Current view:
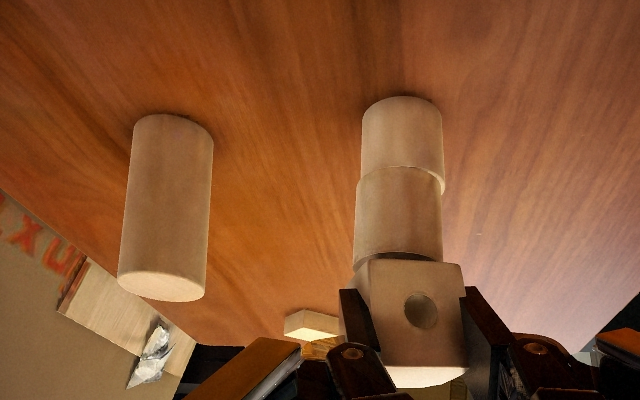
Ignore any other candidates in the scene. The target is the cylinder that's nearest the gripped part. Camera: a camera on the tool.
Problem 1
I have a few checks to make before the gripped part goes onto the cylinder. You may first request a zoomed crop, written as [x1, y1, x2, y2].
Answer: [250, 150, 500, 400]
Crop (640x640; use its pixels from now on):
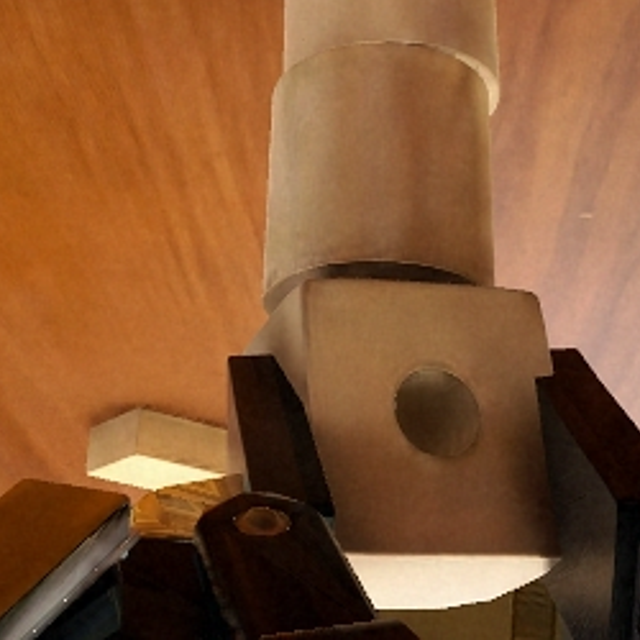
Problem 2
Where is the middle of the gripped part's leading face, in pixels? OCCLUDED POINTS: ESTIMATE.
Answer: [378, 326]
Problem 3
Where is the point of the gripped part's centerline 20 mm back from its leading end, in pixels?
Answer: [394, 491]
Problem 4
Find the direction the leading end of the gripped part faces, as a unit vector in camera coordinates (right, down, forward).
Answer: [-0.03, -0.88, 0.48]
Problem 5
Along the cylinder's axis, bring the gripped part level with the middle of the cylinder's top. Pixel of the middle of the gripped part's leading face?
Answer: [377, 299]
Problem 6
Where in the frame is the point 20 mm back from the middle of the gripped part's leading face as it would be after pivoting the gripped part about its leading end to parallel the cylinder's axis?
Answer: [378, 491]
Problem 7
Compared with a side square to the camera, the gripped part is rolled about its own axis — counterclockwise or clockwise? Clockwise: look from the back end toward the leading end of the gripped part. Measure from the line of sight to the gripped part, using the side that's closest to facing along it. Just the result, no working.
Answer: Clockwise
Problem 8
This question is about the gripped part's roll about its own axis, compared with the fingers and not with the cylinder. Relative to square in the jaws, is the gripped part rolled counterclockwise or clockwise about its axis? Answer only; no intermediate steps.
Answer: Clockwise
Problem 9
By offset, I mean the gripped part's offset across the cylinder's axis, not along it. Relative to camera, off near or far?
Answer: Near
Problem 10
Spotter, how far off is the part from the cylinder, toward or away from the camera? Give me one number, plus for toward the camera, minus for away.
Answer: +3.0 mm
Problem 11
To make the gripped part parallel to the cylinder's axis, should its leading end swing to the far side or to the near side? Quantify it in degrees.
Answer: 1° to the far side
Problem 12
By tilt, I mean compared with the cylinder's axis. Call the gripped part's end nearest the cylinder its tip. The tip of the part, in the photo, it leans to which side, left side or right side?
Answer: left
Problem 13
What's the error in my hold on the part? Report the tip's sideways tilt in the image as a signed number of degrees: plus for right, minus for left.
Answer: -5°
